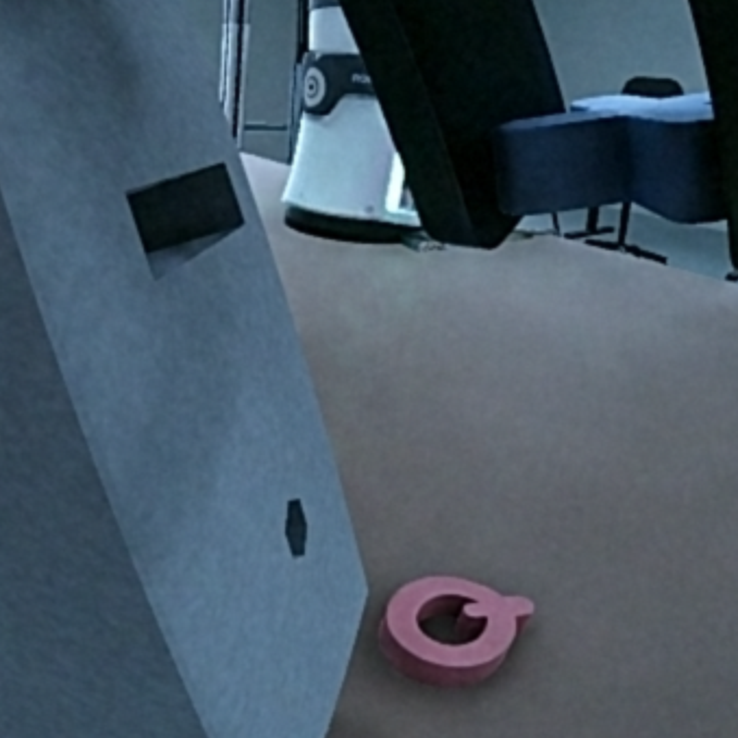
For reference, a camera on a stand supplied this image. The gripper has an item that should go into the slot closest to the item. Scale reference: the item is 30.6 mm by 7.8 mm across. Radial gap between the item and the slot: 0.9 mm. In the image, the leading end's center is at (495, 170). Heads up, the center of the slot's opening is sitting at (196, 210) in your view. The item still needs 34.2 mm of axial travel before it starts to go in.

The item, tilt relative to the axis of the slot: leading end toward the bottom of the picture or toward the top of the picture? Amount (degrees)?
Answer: 11 degrees up
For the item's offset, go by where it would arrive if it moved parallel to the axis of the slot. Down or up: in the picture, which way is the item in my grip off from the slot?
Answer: down
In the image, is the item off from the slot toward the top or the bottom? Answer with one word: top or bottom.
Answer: bottom
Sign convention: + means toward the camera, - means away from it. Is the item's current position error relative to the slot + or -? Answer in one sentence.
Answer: The error is +.
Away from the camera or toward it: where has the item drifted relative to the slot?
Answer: Toward it
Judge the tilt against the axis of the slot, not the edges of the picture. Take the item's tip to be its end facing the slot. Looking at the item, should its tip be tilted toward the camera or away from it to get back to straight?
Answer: away
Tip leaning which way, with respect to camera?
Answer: Toward the camera.
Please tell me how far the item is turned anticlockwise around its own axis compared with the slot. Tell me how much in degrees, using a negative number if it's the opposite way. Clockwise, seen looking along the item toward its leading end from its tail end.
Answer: 4
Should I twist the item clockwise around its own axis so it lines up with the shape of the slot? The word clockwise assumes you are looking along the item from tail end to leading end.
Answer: Yes
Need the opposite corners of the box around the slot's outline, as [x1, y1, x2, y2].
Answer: [124, 161, 245, 282]
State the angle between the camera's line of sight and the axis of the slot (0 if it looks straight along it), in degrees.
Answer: 68
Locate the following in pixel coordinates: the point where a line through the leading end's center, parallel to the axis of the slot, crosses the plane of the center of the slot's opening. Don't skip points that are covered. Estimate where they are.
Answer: (178, 270)
